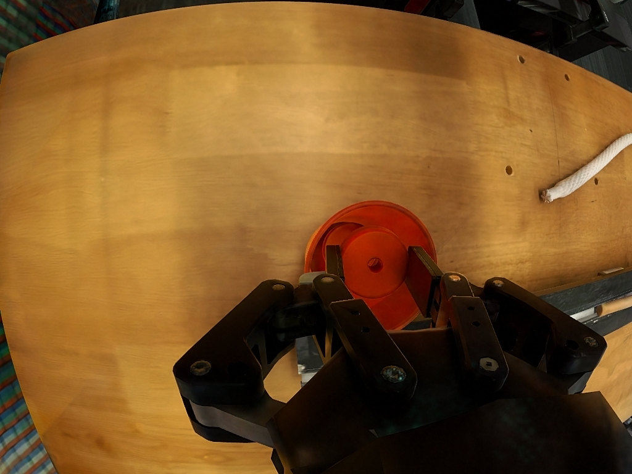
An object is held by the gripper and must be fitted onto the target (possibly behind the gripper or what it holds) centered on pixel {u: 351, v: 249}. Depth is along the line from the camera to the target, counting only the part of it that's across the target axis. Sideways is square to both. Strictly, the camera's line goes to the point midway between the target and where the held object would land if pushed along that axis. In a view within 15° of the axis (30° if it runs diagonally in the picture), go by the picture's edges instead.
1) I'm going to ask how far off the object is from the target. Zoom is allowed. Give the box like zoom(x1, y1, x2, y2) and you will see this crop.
zoom(290, 170, 420, 300)
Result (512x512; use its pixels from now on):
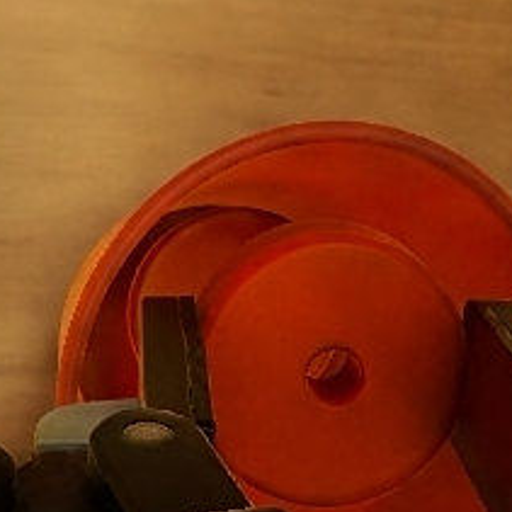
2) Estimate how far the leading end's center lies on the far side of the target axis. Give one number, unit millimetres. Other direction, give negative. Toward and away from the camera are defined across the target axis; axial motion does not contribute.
0.9
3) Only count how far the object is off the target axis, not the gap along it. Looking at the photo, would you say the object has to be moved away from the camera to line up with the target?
No
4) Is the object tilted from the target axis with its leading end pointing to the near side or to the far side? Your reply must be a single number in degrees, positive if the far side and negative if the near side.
3
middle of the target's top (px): (240, 313)
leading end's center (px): (320, 353)
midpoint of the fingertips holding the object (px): (324, 364)
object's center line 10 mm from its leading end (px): (333, 372)
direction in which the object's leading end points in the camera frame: [-0.01, -0.18, 0.98]
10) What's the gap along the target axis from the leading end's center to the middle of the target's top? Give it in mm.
Hard to tell when looking along the axis: probably 27 to 49 mm. A look from the side would settle it.
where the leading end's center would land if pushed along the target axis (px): (244, 316)
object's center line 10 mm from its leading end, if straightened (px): (342, 364)
